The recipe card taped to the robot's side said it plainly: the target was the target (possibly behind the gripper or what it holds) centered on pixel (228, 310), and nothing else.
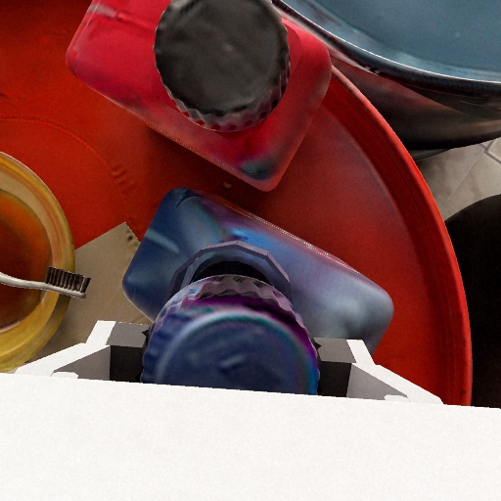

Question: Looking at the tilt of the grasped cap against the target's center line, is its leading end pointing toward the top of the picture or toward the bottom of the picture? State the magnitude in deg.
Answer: down, 0.8°
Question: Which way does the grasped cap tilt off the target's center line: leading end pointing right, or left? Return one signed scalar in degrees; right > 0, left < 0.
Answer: -5.3
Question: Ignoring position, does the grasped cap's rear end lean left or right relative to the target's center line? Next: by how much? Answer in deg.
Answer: right, 5.3°
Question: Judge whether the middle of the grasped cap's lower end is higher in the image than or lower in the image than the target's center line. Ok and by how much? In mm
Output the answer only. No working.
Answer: lower, 11 mm
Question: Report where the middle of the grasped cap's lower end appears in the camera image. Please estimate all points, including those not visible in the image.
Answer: (228, 355)
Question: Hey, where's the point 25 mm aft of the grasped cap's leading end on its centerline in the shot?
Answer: (231, 379)
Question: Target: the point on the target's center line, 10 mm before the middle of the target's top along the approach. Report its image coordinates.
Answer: (226, 316)
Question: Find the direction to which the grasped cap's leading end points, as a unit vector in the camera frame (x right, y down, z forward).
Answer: [-0.06, -0.06, 1.00]
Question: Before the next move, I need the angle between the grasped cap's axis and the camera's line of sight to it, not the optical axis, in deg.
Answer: 13.8°
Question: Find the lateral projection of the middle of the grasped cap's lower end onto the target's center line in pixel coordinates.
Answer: (225, 318)
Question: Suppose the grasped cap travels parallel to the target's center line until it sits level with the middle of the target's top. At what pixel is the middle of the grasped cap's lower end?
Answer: (231, 344)
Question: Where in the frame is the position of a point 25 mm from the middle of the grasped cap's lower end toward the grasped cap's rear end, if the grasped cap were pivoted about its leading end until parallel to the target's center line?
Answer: (222, 380)
